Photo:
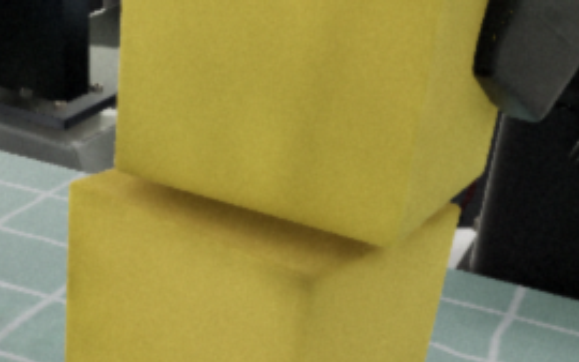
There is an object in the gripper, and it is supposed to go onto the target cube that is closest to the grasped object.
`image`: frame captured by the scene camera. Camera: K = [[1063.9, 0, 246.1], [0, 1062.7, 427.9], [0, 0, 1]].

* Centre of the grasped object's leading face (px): x=308, y=174
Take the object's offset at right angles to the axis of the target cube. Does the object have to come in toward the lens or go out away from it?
in
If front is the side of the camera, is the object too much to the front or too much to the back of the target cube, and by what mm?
Too much to the back, 3.7 mm.
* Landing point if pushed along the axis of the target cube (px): x=306, y=186
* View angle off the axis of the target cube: 70 degrees
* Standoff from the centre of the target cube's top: 1.6 mm
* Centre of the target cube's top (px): x=271, y=192
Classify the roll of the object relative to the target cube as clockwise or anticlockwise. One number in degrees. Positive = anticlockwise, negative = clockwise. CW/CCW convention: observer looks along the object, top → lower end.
9
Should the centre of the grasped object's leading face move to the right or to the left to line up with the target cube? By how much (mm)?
4.1 mm left
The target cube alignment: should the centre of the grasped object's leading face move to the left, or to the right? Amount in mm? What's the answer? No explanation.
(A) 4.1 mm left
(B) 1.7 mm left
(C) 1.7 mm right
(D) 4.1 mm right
A
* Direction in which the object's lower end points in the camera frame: [-0.11, 0.85, 0.52]
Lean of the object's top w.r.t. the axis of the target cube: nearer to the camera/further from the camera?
Further
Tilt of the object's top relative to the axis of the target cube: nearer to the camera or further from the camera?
Further
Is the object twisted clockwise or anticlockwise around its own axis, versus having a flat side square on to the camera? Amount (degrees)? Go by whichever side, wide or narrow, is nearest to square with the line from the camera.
22 degrees clockwise
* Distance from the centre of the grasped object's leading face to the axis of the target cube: 5.5 mm
